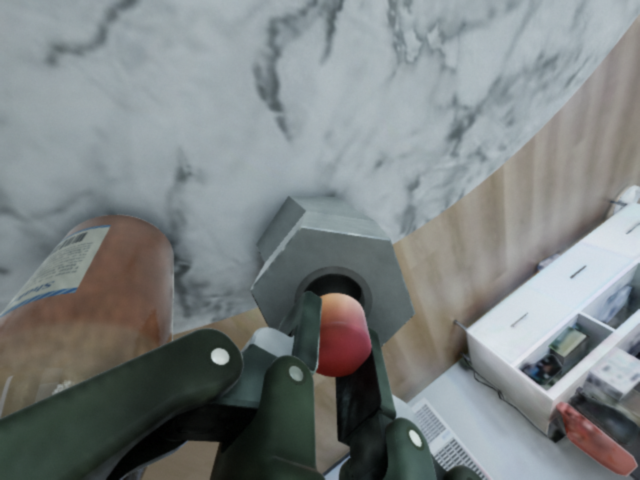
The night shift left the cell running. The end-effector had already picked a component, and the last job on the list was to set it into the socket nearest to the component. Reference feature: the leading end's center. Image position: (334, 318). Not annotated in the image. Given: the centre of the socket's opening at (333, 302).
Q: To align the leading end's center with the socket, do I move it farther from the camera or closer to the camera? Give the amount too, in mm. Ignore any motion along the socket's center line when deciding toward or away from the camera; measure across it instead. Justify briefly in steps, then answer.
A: Leading end at (334, 318), socket at (333, 302)
Gap along the axis ≈ 12.3 mm
Pushed straight in, it lands at (333, 303)
Its miss has a component of 1.4 px farther from the camera
Scale that way ≈ 1.96 px/mm
Offset = 1.4 / 1.96 = 0.7 mm
Answer: closer, 0.7 mm
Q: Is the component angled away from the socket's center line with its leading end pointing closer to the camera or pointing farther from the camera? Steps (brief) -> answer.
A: If it were straight, the component would be seen about 32° from end-on
It's seen about 37° from end-on
Its tail end leans 37 - 32 = 5° farther from the camera, so its leading end points closer to the camera
Answer: closer
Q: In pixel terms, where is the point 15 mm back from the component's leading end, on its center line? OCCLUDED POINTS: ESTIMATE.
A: (335, 344)
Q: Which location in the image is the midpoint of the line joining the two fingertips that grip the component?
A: (329, 325)
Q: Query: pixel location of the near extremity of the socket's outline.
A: (331, 273)
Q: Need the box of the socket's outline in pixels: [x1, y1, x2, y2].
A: [302, 273, 364, 329]
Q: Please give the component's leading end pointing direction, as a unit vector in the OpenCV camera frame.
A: [0.01, -0.35, 0.93]
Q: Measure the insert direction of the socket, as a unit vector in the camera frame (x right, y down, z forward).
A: [0.01, -0.28, 0.96]
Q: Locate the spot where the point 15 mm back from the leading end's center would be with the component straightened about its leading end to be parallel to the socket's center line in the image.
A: (335, 341)
